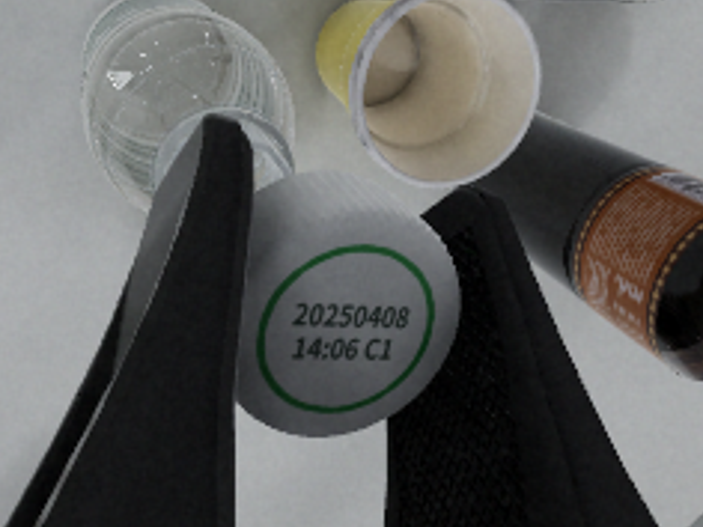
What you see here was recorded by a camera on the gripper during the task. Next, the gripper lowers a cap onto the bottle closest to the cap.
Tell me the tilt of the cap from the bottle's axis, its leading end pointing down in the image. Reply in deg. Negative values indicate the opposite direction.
0
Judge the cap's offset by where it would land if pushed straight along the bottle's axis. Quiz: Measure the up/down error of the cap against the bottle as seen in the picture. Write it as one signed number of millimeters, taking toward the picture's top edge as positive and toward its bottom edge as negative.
+9.2 mm
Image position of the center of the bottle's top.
(238, 197)
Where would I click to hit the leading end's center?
(313, 278)
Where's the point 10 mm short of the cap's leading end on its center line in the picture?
(337, 314)
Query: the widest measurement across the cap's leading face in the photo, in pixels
234 px
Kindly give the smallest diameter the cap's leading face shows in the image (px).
198 px
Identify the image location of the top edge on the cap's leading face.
(311, 168)
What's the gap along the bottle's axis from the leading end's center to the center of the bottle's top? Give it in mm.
57.8 mm
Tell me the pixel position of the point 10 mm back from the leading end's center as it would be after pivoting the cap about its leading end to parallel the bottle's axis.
(337, 313)
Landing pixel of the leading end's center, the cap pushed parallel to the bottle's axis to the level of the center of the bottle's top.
(232, 156)
